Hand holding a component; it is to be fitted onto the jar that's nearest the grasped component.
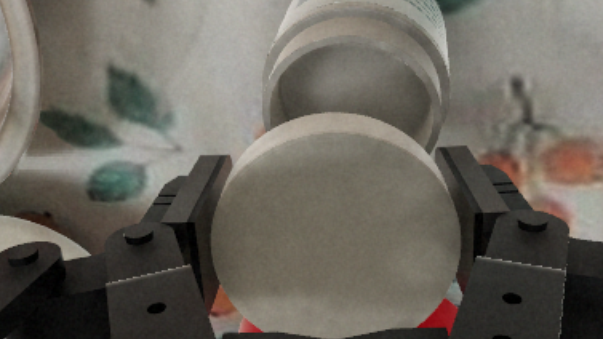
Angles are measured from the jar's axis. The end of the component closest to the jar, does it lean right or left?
It leans left.
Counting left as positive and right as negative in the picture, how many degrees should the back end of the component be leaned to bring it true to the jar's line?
4°
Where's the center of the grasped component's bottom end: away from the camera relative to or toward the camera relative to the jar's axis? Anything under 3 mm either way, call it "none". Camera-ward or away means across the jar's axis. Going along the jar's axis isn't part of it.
Away
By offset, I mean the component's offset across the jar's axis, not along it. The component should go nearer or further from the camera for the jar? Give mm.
Nearer, 13.5 mm.
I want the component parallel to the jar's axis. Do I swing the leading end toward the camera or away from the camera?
Toward
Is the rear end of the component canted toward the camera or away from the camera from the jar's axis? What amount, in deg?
13° toward
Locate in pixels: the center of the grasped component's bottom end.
x=335, y=221
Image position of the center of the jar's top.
x=350, y=118
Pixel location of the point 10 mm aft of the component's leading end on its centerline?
x=335, y=244
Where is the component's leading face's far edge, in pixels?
x=320, y=318
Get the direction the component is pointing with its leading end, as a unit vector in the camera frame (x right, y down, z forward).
[0.03, -0.33, 0.94]
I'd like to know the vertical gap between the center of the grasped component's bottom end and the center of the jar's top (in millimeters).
22.0
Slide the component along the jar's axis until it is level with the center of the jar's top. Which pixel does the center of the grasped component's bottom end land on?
x=344, y=164
